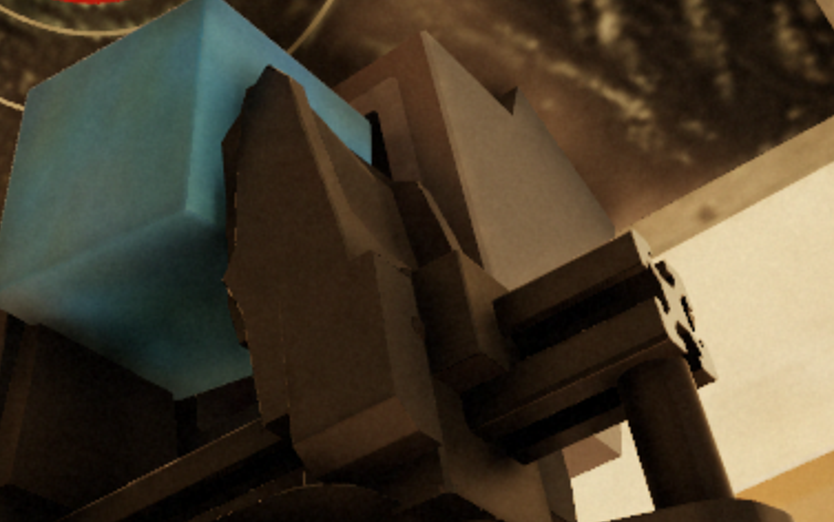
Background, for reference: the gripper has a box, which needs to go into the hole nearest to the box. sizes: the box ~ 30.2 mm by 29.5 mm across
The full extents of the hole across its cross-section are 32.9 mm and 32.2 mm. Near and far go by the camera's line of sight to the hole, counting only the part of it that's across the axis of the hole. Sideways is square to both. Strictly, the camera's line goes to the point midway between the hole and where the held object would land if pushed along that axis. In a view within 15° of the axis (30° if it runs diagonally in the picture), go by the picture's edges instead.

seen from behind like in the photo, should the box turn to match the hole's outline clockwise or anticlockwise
anticlockwise
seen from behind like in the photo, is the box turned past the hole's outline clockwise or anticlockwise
clockwise
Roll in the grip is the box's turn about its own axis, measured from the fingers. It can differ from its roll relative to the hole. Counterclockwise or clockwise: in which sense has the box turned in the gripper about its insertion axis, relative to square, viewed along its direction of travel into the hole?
Clockwise
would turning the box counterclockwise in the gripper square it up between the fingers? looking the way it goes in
yes
